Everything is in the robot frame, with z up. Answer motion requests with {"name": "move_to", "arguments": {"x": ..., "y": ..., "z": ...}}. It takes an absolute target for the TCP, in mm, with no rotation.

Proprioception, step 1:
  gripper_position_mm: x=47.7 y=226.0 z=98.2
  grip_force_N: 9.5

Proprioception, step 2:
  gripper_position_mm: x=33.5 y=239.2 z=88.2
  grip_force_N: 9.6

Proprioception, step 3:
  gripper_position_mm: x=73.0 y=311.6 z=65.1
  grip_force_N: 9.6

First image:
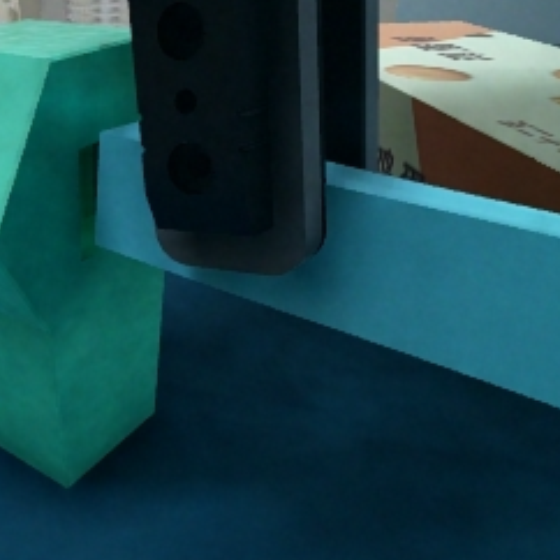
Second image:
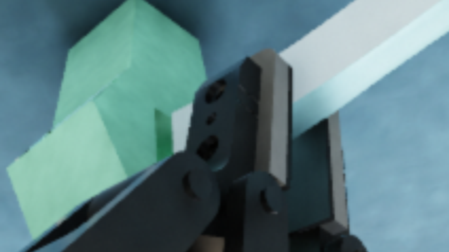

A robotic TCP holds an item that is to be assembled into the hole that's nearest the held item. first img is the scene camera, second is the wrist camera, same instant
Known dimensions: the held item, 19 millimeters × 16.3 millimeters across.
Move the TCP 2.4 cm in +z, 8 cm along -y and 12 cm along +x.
{"name": "move_to", "arguments": {"x": 193.0, "y": 231.6, "z": 89.1}}

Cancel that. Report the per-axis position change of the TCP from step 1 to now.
x=25.3 y=85.6 z=-33.1
